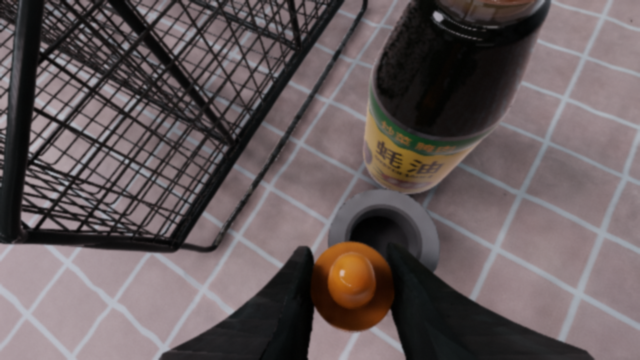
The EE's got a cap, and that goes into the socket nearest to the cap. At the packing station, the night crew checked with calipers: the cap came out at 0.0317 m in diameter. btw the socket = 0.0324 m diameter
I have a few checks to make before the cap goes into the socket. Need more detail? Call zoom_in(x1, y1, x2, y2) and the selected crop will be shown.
zoom_in(230, 110, 480, 360)
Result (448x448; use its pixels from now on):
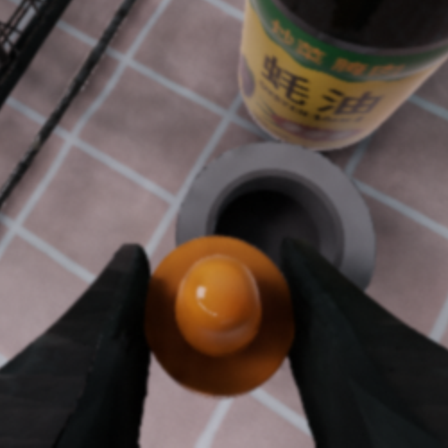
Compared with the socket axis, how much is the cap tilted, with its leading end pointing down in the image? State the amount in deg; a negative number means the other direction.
9.3
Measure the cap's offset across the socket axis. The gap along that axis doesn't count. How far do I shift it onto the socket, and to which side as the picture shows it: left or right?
15.7 mm to the right
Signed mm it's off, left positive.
15.7 mm
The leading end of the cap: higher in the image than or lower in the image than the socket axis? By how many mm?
20.1 mm lower
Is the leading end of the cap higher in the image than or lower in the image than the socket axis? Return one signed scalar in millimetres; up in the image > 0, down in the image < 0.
-20.1
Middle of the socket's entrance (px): [274, 235]
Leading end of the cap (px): [217, 320]
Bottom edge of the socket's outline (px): [278, 300]
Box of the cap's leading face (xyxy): [148, 250, 287, 398]
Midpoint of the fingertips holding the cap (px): [214, 275]
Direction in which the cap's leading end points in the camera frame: [0.09, 0.44, 0.89]
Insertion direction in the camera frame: [0.10, 0.29, 0.95]
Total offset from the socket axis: 25.5 mm
